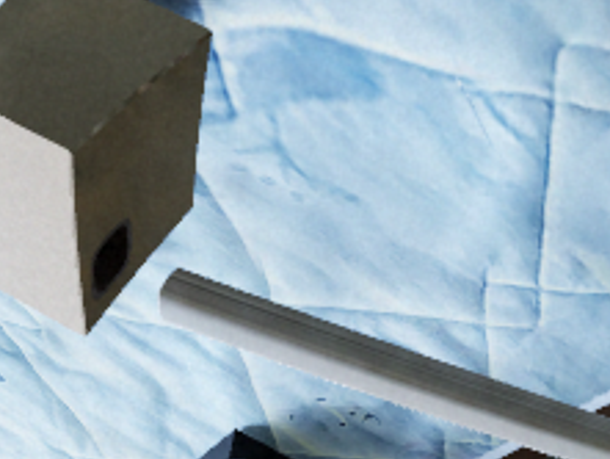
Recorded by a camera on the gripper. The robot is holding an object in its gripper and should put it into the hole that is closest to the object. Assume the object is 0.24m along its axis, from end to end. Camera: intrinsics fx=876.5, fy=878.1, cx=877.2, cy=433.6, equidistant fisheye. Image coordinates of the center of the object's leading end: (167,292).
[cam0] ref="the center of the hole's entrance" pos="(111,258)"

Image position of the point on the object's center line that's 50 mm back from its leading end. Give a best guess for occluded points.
(451,393)
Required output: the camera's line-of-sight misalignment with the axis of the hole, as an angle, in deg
63.7°
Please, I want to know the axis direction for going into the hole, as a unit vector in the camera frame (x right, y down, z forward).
[-0.82, -0.39, -0.41]
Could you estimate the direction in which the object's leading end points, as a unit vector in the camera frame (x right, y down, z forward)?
[-0.88, -0.30, -0.37]
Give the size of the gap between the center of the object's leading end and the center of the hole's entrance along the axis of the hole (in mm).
14.3 mm
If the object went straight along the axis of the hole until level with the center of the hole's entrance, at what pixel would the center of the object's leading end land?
(99,257)
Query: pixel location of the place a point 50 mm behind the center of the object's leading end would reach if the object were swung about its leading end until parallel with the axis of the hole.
(441,424)
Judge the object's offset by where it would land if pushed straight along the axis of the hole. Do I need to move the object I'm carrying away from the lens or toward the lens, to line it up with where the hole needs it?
I need to move it away from the lens.
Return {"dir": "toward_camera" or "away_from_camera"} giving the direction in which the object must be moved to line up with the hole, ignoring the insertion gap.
{"dir": "away_from_camera"}
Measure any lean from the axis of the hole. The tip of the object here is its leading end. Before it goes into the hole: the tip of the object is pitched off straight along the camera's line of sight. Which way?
Away from the lens
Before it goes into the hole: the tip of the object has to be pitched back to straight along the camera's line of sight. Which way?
Toward the lens
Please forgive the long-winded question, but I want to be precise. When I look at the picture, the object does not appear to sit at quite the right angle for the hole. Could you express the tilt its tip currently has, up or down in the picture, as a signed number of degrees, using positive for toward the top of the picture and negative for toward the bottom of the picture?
-5.5°
